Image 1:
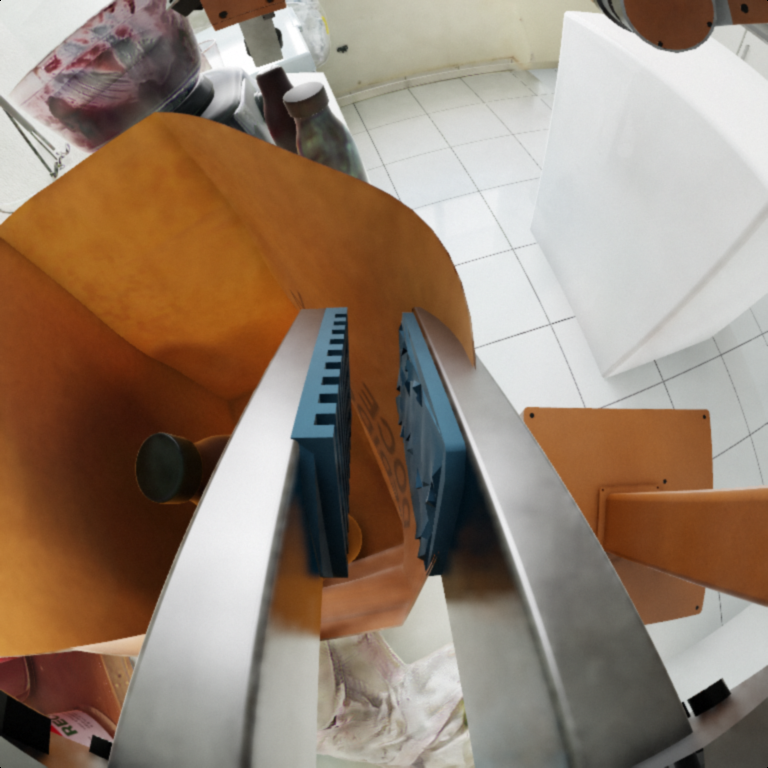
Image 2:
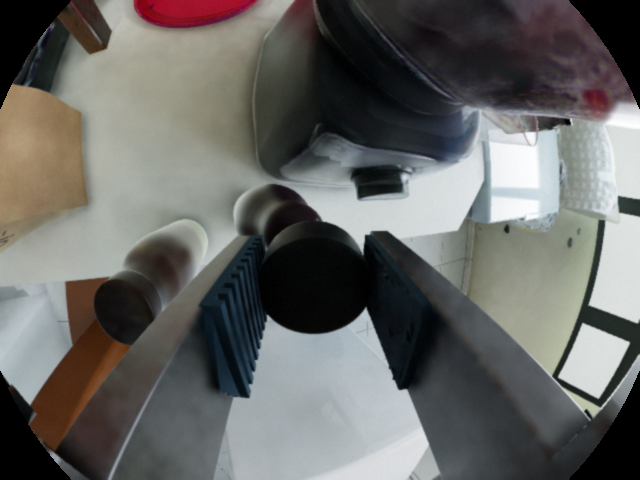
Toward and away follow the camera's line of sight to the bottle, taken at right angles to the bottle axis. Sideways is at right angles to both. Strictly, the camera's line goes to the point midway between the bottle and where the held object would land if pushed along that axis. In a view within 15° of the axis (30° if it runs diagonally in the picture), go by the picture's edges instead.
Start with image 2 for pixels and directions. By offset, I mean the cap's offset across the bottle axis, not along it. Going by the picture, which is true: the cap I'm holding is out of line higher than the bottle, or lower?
lower
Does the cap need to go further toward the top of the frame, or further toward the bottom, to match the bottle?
Further toward the top
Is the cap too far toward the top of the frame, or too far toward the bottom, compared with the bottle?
Too far toward the bottom
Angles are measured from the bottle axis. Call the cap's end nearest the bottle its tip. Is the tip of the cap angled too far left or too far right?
Too far right
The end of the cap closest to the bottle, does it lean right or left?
It leans right.
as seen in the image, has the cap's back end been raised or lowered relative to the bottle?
it's been lowered.
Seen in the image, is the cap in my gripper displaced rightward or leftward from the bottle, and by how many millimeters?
Leftward, 2.1 mm
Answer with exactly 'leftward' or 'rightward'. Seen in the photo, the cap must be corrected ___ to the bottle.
rightward
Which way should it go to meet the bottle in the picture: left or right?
Right
